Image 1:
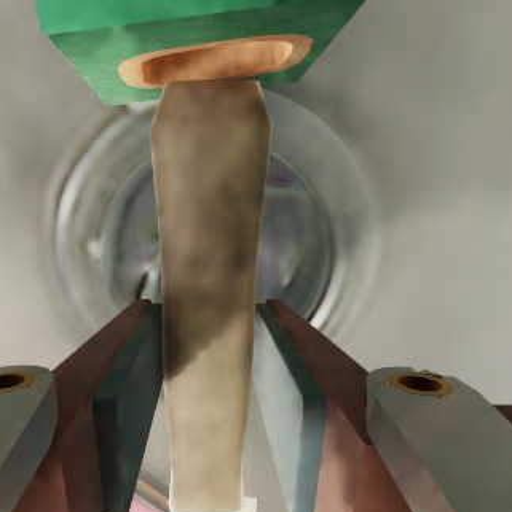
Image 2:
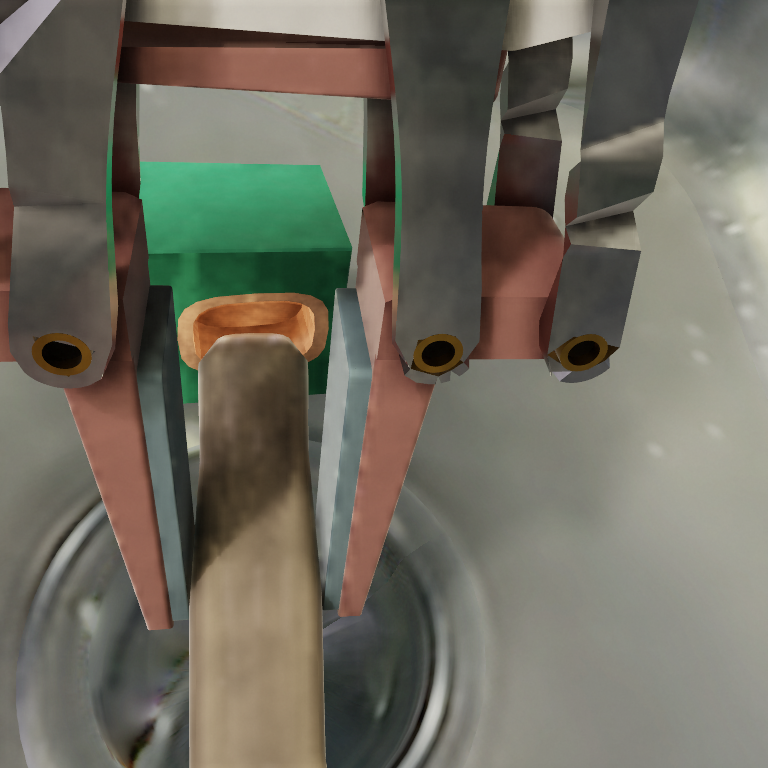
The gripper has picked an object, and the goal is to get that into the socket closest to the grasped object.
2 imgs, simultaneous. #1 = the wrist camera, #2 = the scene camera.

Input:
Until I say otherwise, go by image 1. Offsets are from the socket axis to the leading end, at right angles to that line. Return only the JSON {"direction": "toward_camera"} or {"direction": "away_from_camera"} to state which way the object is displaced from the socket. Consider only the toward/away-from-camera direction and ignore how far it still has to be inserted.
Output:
{"direction": "away_from_camera"}
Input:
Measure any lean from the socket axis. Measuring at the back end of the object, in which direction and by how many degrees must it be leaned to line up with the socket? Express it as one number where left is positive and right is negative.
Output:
-7°
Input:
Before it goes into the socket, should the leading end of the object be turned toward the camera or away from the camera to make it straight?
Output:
away
